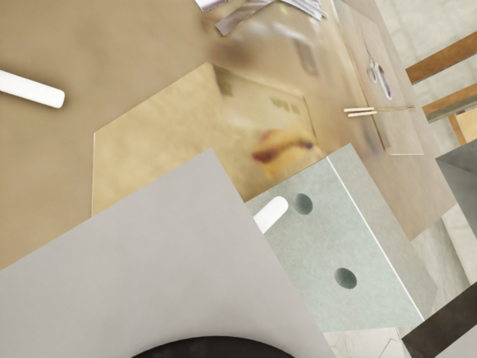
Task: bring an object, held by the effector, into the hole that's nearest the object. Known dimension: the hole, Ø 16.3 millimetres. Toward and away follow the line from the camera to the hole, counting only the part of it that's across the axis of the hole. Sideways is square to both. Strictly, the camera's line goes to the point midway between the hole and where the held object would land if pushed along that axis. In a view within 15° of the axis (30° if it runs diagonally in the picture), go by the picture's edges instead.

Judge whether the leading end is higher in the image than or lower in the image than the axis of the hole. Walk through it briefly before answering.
Leading end at (281, 202), hole at (302, 204)
Gap along the axis ≈ 16.8 mm
Pushed straight in, it lands at (293, 194)
Its miss has a component of 12.5 px toward the top of the picture
Scale that way ≈ 1.41 px/mm
Offset = 12.5 / 1.41 = 8.9 mm
Answer: higher
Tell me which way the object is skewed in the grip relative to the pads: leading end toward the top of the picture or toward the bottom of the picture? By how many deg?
0°
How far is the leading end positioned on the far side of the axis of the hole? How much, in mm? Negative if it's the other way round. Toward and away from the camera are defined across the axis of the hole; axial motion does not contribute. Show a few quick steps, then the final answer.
Leading end at (281, 202), hole at (302, 204)
Gap along the axis ≈ 16.8 mm
Pushed straight in, it lands at (293, 194)
Its miss has a component of 1.4 px further from the camera
Scale that way ≈ 1.13 px/mm
Offset = 1.4 / 1.13 = 1.2 mm
Answer: 1.2
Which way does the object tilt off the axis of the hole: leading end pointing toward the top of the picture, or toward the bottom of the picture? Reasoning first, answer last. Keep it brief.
Leading end at (281, 202)
20 mm back along its center line: (266, 217)
If it were straight, that would be at (265, 213)
The difference has a component of 3.8 px toward the bottom of the picture
At about 1.58 px/mm, that's 3.8 / 1.58 = 2.4 mm
Its tail end leans asin(2.4 / 20) = 7° that way, so its leading end points toward the top of the picture
Answer: up
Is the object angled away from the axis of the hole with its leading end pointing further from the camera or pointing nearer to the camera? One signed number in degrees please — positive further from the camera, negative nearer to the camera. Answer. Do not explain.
-4
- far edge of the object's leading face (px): (276, 206)
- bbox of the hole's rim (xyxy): [292, 193, 312, 214]
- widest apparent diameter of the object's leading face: 17 px
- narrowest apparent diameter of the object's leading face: 12 px
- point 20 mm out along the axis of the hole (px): (288, 214)
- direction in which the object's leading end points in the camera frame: [0.59, -0.42, 0.69]
